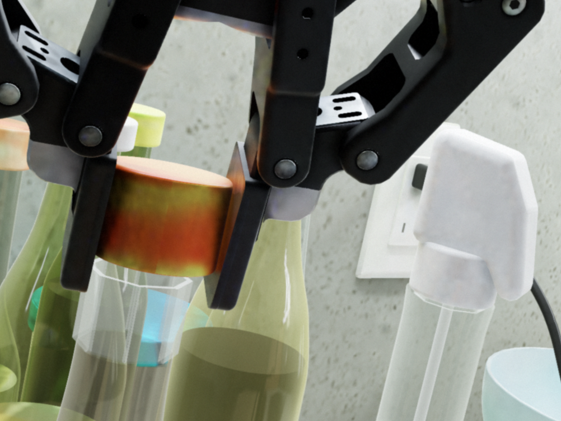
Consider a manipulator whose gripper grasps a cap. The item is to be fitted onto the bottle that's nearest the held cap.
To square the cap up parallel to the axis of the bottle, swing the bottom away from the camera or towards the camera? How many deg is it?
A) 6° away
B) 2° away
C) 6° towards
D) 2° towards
B
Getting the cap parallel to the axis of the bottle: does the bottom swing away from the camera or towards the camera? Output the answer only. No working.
away
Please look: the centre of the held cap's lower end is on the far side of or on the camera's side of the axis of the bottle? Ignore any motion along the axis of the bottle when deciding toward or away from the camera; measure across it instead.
far side
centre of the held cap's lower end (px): (153, 260)
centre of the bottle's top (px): (140, 272)
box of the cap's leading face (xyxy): [89, 243, 215, 278]
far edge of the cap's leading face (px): (155, 248)
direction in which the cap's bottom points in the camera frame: [-0.21, 0.97, 0.15]
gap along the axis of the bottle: 3 mm
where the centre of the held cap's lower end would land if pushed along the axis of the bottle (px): (151, 270)
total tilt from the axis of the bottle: 2°
